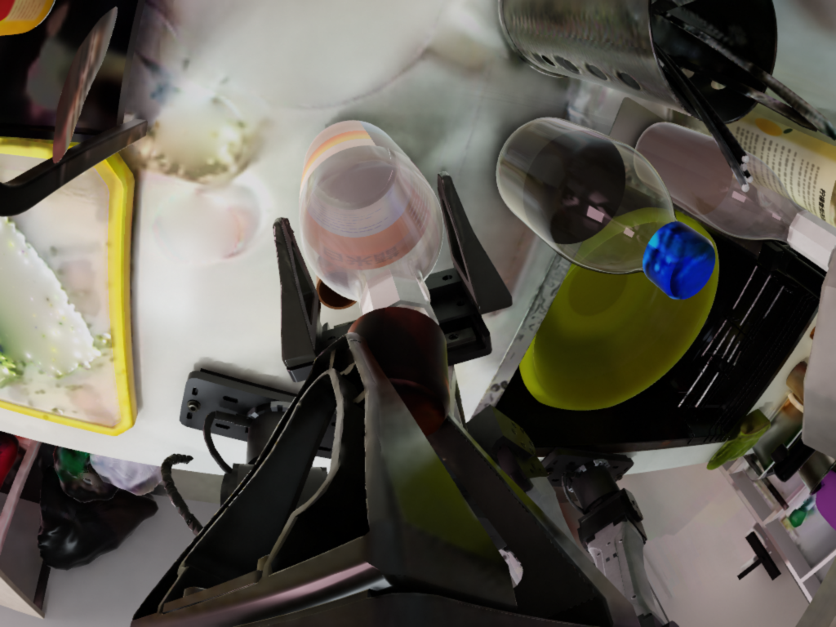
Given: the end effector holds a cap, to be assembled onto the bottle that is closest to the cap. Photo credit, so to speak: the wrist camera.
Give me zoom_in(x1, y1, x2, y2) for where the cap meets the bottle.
zoom_in(280, 240, 460, 420)
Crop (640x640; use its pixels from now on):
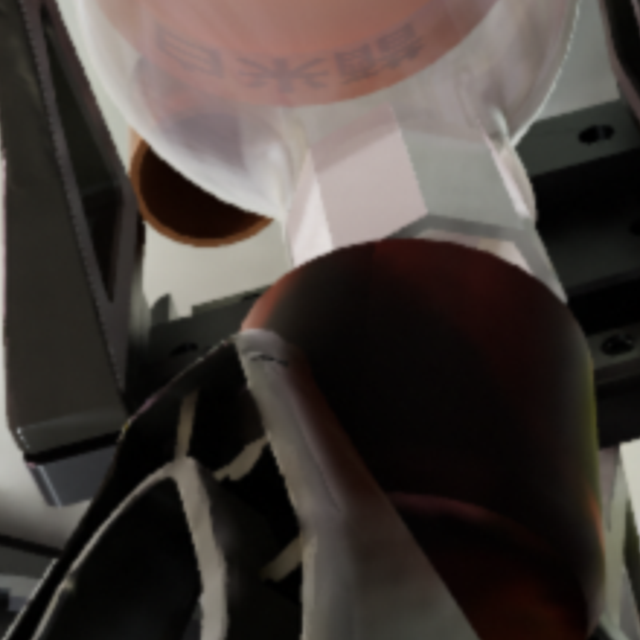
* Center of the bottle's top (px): [440, 322]
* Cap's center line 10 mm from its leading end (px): [407, 475]
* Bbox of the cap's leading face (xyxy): [233, 238, 592, 504]
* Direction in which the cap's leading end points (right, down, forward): [0.00, -0.61, 0.79]

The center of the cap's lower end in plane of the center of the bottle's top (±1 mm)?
No
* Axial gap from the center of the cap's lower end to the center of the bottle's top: 15 mm
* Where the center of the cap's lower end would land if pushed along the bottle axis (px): [382, 275]
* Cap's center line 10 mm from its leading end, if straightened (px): [436, 467]

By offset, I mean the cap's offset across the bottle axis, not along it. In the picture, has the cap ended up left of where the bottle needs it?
Yes

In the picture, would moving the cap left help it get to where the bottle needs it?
No

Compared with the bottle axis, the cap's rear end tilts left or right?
Left

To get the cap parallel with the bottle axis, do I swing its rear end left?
No

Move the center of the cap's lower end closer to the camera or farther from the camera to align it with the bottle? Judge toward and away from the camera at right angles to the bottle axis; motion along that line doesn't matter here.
Farther
